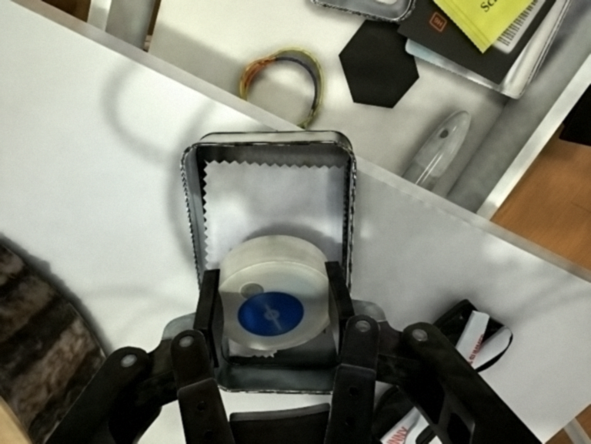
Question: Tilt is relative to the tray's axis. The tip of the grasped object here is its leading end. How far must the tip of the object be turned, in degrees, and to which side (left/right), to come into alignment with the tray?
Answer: 11 degrees, right
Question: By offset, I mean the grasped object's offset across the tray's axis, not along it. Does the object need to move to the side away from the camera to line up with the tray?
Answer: Yes
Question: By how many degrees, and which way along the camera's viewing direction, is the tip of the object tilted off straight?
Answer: 8° toward the camera
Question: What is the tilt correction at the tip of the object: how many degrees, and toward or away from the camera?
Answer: 8° away from the camera
